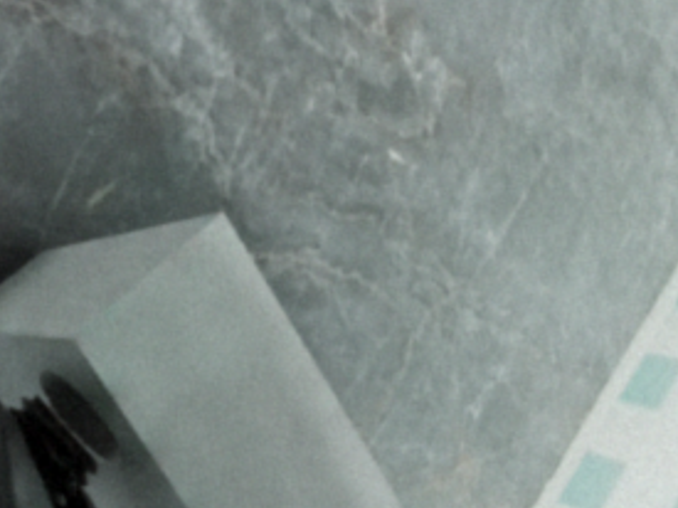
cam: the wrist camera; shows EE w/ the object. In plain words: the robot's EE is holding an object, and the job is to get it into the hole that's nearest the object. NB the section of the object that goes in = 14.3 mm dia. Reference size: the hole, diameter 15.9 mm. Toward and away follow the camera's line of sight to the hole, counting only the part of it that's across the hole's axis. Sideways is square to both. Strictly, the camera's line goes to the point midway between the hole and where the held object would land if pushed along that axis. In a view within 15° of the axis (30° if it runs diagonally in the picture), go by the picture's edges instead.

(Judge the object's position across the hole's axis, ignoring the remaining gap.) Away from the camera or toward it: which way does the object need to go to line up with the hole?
away

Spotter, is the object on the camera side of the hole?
Yes

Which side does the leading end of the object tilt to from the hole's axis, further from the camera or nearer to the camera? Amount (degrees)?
Nearer, 15°

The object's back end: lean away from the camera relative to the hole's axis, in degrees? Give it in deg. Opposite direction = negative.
15

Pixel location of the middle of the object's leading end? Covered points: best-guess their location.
(68, 429)

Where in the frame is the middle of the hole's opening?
(78, 416)

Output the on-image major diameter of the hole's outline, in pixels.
118 px

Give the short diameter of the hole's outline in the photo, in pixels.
31 px

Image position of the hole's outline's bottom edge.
(117, 461)

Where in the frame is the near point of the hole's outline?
(91, 404)

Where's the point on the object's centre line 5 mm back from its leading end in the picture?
(40, 454)

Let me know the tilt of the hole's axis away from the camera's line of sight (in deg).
74°

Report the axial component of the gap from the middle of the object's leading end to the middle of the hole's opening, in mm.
2.8 mm

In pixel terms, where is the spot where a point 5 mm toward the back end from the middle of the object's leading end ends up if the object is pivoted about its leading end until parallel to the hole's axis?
(40, 453)

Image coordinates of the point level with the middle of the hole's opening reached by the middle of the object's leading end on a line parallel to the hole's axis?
(83, 415)
